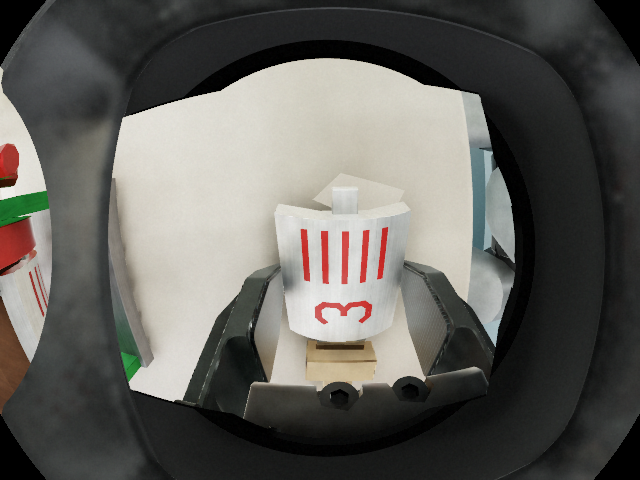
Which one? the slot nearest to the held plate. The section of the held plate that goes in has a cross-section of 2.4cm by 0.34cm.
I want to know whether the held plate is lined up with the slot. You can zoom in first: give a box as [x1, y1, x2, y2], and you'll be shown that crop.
[220, 100, 480, 360]
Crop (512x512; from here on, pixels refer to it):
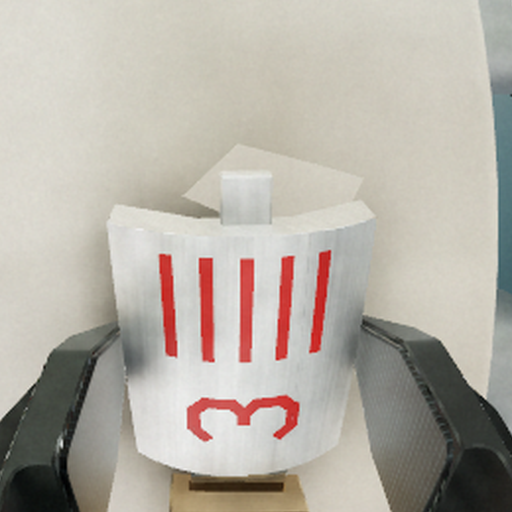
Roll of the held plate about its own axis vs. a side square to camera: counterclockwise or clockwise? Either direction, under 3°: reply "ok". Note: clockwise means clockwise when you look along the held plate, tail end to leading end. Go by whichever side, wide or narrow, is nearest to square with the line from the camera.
counterclockwise
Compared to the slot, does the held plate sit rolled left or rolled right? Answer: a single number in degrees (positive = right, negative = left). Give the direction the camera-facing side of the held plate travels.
-1
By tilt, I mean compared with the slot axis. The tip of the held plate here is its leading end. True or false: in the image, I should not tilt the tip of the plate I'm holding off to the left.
False
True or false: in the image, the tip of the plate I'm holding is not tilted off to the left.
True
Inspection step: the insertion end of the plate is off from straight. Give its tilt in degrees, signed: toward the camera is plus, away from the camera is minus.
-13°
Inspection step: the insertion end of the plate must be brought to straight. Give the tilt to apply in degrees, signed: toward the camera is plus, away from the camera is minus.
13°
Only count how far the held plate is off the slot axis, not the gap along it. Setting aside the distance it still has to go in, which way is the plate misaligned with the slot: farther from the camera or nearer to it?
Farther
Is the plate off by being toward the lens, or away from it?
Away from the lens, 2.1 mm.
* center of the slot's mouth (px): (237, 486)
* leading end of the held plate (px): (238, 477)
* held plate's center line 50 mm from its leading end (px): (244, 311)
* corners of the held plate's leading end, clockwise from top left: (191, 473), (284, 469), (286, 479), (191, 483)
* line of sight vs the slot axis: 51°
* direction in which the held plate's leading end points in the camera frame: [0.03, 0.89, 0.46]
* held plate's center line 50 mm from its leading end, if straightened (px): (256, 288)
